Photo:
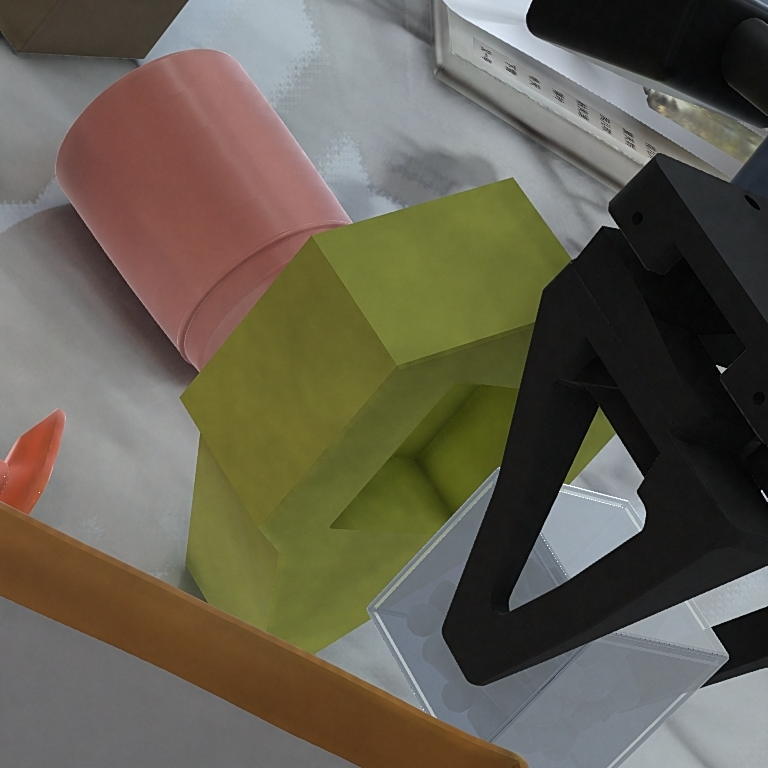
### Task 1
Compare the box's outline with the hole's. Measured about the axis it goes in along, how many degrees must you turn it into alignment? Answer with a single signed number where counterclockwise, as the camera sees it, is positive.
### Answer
+4 degrees
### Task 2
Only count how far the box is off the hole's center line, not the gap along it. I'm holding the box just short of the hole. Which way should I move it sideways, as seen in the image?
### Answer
Right.
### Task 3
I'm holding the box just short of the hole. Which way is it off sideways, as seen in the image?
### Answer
Left.
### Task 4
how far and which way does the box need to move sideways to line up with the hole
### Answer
4 mm right
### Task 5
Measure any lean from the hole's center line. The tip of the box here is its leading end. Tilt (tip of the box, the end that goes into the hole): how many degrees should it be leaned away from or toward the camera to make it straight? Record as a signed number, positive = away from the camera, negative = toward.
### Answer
-5°
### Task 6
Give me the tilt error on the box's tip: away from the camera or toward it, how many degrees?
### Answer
Away from the camera, 5°
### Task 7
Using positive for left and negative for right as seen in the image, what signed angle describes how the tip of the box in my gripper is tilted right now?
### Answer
-2°
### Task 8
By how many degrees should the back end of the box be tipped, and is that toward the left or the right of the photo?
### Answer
2°, toward the right.
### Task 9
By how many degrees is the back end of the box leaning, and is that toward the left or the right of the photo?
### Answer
2°, toward the left.
